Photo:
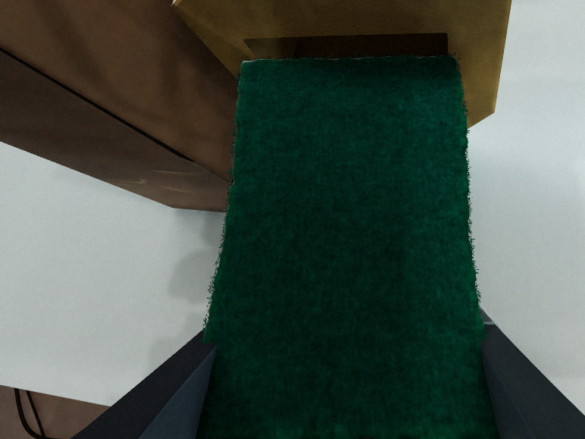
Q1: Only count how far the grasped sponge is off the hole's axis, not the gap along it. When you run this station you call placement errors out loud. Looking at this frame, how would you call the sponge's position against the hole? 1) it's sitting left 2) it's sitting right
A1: 2
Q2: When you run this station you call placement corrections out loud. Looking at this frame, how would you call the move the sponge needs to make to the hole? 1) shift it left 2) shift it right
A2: 1
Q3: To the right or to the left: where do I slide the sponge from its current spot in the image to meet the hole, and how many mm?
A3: To the left, 1.8 mm
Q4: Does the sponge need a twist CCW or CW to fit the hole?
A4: It needs an 11° twist CCW.
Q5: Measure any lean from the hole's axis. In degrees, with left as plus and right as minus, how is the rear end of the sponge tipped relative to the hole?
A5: -9°
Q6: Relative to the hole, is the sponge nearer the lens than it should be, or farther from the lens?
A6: Nearer
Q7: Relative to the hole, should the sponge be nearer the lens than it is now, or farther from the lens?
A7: Farther
